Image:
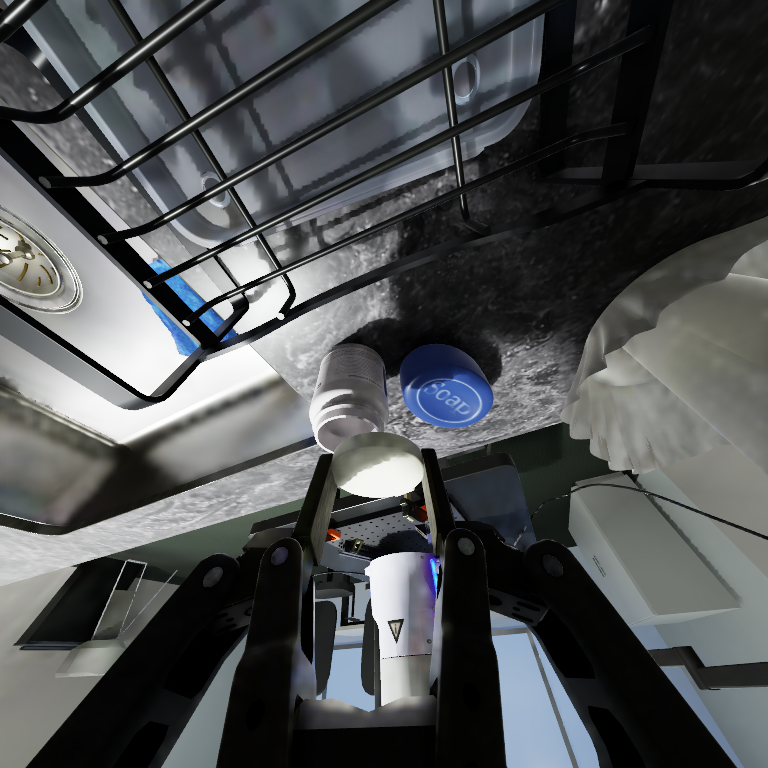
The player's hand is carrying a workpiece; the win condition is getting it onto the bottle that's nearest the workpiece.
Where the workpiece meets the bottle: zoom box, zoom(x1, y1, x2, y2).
zoom(290, 330, 520, 560)
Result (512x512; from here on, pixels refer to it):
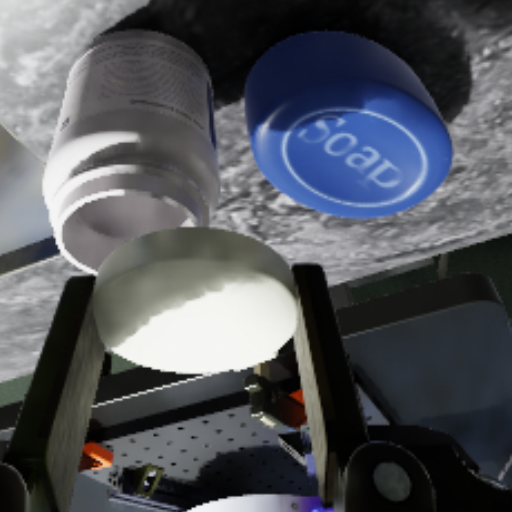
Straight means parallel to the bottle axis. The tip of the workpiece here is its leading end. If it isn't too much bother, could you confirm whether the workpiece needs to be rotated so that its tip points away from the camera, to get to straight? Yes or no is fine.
No
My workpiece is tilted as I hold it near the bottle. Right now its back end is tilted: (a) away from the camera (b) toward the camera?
b
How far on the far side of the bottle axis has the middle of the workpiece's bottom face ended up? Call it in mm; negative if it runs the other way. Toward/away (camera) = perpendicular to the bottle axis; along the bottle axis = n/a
-9
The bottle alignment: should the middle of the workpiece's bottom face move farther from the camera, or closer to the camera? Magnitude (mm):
9 mm farther
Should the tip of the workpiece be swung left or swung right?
It should be swung left.
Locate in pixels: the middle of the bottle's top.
(129, 239)
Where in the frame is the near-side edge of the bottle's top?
(128, 189)
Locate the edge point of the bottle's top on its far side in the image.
(131, 280)
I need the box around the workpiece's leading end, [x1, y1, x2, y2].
[94, 225, 295, 343]
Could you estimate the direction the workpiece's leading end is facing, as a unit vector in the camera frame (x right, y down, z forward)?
[-0.01, -0.62, 0.78]
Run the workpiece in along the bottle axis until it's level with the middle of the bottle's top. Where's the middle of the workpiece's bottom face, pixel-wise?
(193, 218)
